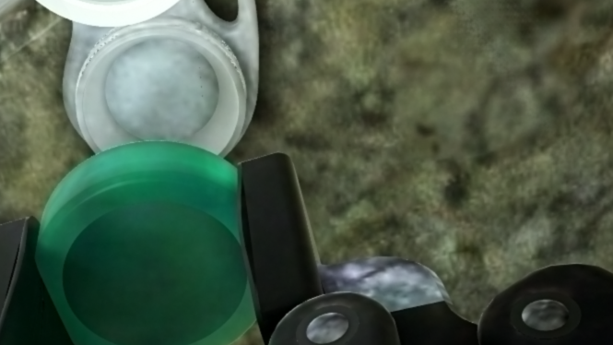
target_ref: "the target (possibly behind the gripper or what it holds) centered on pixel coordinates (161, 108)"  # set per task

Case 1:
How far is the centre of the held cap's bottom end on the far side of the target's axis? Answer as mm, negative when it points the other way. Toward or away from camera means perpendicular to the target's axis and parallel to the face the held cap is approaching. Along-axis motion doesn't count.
6.3
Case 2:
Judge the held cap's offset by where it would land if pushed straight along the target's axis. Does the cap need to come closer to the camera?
Yes.
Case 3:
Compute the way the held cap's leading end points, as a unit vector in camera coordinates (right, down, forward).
[-0.10, -0.48, 0.87]
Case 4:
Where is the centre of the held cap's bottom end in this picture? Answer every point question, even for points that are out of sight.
(155, 238)
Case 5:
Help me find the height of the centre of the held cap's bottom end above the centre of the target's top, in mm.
28.2
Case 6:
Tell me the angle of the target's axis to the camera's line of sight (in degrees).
25
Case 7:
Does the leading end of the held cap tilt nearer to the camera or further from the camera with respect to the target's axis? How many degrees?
3 degrees nearer
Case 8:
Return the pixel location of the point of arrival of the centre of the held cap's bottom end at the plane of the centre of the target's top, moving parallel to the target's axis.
(160, 144)
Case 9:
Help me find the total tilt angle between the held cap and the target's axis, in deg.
3
